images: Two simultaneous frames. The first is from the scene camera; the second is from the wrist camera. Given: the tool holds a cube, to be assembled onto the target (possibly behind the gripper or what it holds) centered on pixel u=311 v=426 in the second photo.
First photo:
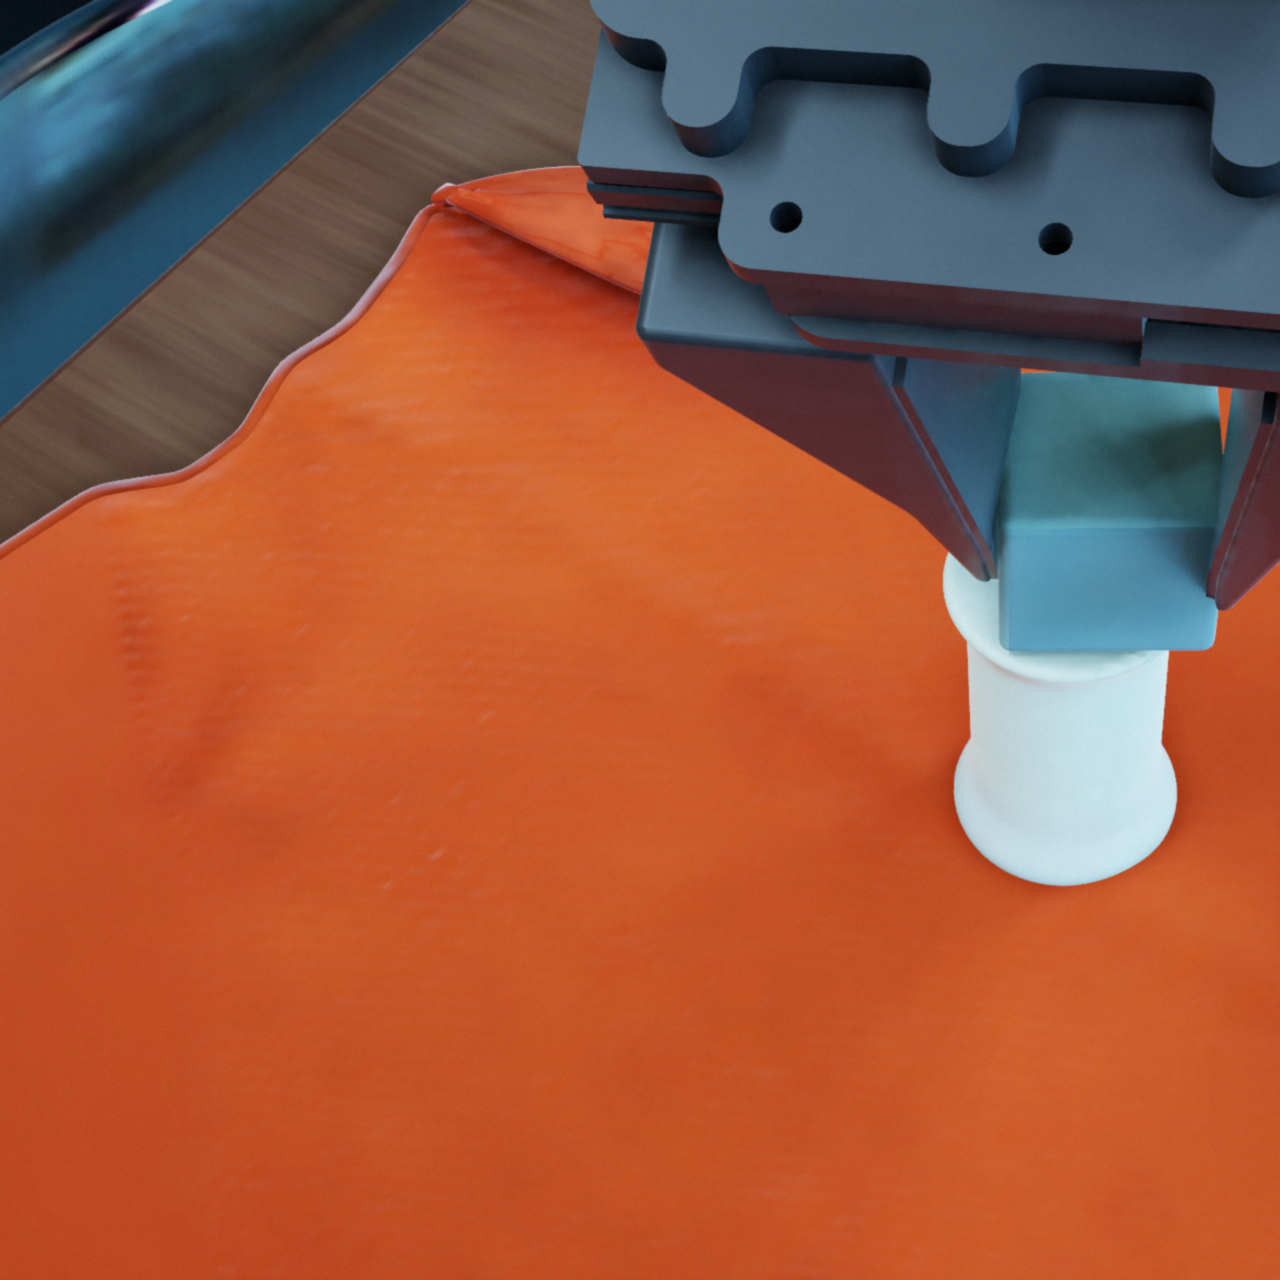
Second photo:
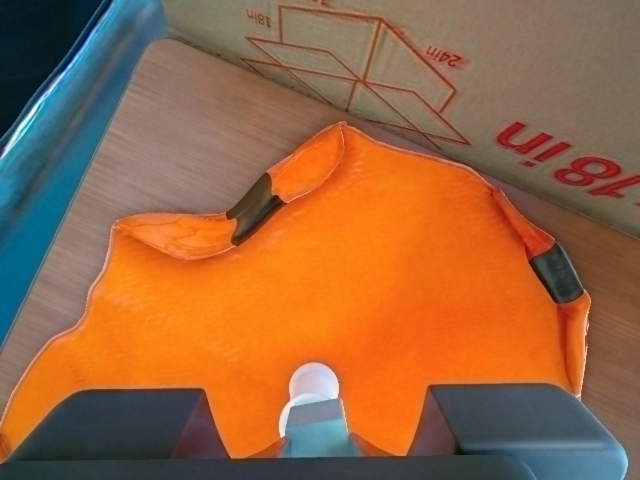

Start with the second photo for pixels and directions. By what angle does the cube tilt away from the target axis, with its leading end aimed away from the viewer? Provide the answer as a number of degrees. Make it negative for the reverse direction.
1.2
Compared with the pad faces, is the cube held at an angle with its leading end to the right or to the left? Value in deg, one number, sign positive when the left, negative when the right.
0.0
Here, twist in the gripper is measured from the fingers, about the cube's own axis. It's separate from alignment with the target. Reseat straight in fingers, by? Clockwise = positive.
+9.3°
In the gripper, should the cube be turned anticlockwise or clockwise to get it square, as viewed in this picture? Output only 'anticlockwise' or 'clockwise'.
clockwise
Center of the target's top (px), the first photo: (1069, 573)
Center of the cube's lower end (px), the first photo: (1102, 575)
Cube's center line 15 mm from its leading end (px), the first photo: (1107, 491)
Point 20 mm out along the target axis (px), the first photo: (1072, 462)
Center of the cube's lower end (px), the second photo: (319, 427)
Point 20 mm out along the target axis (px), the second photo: (309, 451)
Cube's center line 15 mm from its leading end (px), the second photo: (319, 444)
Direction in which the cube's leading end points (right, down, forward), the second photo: [0.00, 0.09, 1.00]
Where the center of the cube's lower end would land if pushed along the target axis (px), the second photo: (319, 427)
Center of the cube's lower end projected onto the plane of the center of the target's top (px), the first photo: (1102, 577)
